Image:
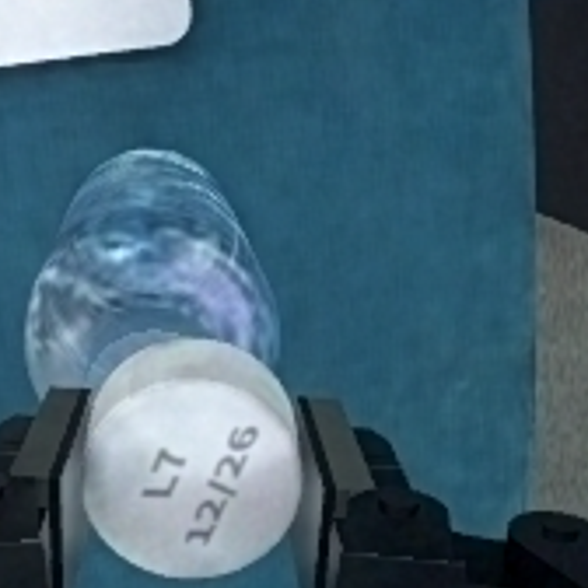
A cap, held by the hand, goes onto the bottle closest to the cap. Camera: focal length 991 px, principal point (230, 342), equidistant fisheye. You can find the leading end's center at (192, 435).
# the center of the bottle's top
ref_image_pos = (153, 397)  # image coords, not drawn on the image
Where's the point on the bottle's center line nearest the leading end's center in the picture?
(157, 463)
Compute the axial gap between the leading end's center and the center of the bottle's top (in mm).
31.4 mm
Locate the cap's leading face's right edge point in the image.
(294, 427)
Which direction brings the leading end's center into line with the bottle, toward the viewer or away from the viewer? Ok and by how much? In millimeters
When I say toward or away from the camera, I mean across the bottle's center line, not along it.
Away, 4.1 mm
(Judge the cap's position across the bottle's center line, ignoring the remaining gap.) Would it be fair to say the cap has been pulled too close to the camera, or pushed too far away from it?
pulled
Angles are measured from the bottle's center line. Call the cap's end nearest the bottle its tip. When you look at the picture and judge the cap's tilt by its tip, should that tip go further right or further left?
The tip should go further left.
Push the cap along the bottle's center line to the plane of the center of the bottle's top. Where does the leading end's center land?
(183, 373)
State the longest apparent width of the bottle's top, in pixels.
140 px
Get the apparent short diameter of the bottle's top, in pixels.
129 px
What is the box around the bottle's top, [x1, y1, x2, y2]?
[85, 331, 221, 460]
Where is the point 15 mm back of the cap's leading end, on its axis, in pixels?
(192, 477)
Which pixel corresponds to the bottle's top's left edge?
(83, 404)
